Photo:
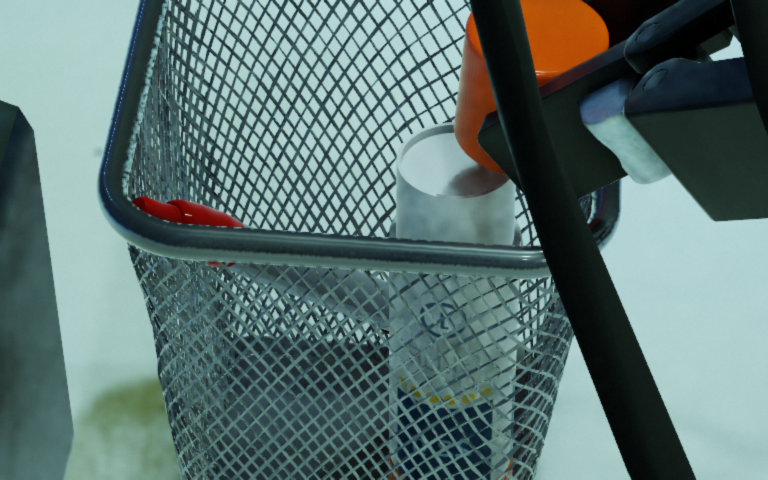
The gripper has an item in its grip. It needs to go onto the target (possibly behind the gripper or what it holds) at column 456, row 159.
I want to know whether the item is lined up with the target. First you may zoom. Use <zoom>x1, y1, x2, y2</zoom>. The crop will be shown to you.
<zoom>318, 0, 768, 450</zoom>
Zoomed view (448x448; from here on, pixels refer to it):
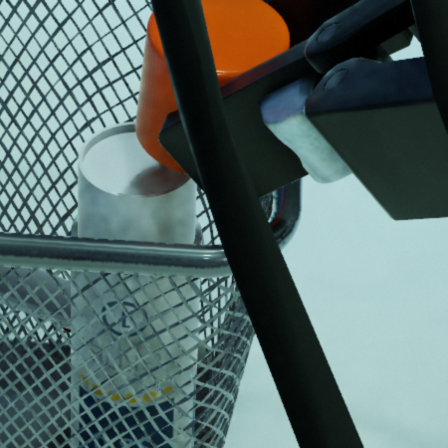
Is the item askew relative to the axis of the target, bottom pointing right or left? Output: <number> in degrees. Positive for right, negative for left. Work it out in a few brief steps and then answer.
Bottom at (205, 131)
20 mm back along its center line: (216, 50)
If it were straight, that would be at (209, 48)
The difference has a component of 6.8 px right
At about 5.35 px/mm, that's 6.8 / 5.35 = 1.3 mm
Its tail end leans asin(1.3 / 20) = 4° that way, so its bottom points left
So: -4
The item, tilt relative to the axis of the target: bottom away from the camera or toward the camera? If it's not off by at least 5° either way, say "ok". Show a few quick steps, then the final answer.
If it were straight, the item would be seen about 51° from end-on
It's seen about 50° from end-on
Its tail end leans 51 - 50 = 1° toward the camera, so its bottom points away from the camera
So: ok
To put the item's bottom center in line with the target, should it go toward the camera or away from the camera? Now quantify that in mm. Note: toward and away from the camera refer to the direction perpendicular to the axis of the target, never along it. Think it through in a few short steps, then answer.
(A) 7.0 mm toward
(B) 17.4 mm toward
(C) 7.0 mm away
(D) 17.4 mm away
Bottom at (205, 131), target at (137, 158)
Gap along the axis ≈ 13.2 mm
Pushed straight on, it lands at (202, 183)
Its miss has a component of 22.8 px toward the camera
Scale that way ≈ 3.28 px/mm
Offset = 22.8 / 3.28 = 7.0 mm
So: C
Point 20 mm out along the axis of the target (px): (139, 79)
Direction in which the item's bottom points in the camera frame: [-0.07, 0.73, 0.68]
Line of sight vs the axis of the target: 50°
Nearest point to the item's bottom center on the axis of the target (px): (139, 106)
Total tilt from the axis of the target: 4°
